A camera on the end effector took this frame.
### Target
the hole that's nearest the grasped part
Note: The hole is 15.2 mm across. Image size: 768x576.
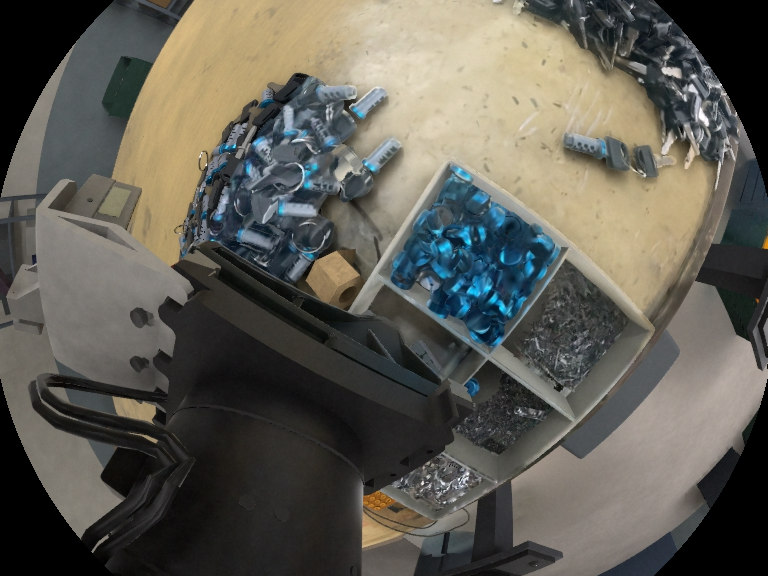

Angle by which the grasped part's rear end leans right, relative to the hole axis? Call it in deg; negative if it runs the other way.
0
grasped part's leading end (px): (363, 316)
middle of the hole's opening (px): (347, 294)
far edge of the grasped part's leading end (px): (365, 318)
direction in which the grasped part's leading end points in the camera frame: [-0.66, -0.67, 0.35]
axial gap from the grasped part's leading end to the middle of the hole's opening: 20 mm
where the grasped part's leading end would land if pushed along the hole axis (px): (344, 295)
